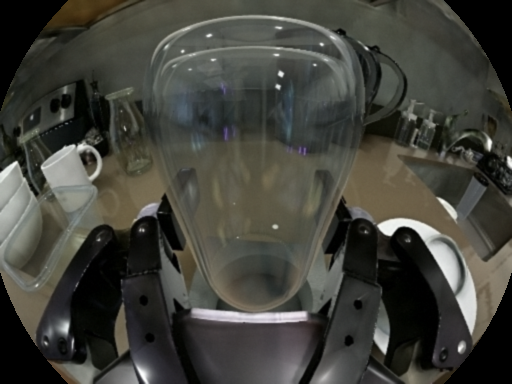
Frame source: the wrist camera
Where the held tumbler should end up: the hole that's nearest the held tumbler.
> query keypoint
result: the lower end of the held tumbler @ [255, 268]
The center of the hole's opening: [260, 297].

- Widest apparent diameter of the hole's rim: 106 px
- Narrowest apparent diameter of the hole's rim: 94 px
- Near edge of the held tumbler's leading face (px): [252, 312]
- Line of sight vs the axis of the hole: 19 degrees
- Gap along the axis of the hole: 9 mm
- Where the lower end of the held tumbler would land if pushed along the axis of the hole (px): [255, 274]
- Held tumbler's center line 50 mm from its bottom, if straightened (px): [256, 220]
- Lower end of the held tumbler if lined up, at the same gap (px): [261, 293]
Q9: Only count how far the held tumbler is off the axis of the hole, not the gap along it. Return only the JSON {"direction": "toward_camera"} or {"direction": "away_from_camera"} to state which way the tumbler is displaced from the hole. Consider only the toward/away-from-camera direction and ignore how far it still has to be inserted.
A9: {"direction": "away_from_camera"}
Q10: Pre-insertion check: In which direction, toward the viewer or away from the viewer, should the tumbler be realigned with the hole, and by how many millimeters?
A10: Toward the viewer, 18 mm
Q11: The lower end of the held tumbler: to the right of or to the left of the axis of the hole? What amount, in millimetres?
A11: Left, 5 mm
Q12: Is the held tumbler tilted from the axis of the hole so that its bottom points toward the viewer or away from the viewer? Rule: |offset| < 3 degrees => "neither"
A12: neither
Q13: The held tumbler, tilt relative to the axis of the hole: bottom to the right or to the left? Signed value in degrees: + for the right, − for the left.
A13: 1
